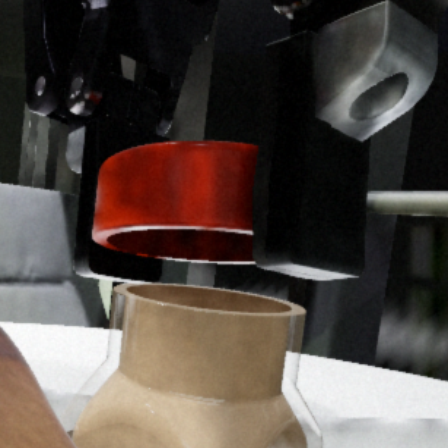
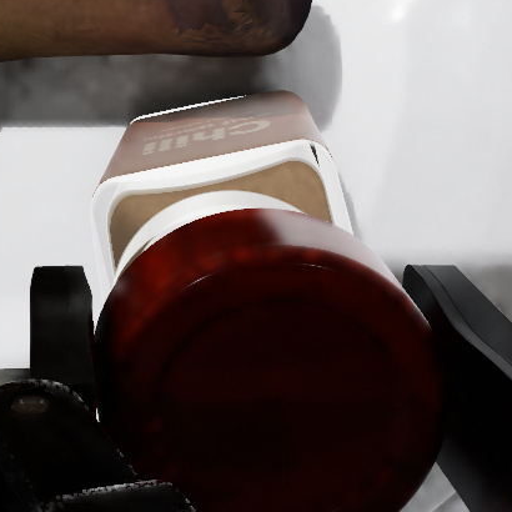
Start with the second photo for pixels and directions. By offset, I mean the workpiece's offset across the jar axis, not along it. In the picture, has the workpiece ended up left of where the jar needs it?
No
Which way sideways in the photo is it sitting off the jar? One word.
right
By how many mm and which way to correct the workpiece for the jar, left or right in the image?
2.4 mm left
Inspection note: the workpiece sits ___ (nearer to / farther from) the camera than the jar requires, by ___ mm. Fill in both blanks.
Nearer to, 0.7 mm
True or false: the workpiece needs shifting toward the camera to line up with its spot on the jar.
False
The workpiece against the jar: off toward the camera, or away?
toward the camera
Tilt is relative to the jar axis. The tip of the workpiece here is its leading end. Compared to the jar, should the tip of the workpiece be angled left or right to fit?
Right.
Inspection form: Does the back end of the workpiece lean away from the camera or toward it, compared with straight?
The back end leans 8° away from the camera.
